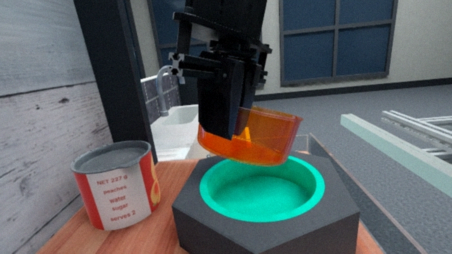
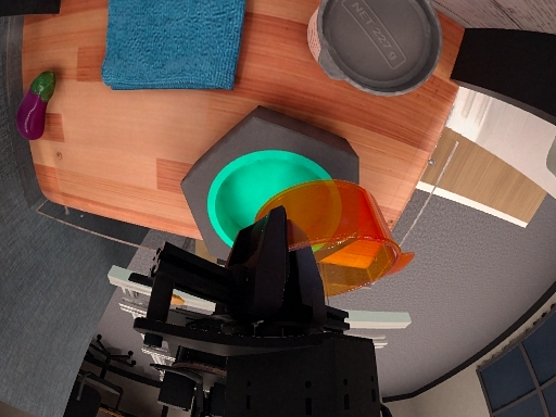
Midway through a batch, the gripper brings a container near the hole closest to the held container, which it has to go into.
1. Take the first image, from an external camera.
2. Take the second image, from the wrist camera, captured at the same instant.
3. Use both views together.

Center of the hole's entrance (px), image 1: (259, 178)
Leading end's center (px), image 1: (241, 150)
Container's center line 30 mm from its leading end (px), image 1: (248, 117)
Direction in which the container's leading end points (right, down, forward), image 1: [-0.21, 0.97, 0.16]
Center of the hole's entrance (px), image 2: (274, 214)
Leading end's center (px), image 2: (315, 218)
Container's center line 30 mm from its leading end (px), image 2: (324, 262)
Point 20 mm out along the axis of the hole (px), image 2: (273, 233)
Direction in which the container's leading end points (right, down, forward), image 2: [-0.08, -0.80, 0.59]
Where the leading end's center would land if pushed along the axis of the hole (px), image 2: (313, 206)
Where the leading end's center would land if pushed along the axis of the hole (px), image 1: (242, 164)
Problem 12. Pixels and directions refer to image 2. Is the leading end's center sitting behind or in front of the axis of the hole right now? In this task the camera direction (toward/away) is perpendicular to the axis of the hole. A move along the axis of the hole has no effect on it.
In front
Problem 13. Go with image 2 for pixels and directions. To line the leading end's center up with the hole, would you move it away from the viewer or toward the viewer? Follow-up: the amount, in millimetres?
Away, 4.4 mm
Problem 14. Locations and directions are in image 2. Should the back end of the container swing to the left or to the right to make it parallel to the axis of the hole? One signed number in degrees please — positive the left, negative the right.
4
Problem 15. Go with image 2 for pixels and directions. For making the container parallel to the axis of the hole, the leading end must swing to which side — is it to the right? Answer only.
Yes
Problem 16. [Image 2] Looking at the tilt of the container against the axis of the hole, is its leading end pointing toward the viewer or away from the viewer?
Toward
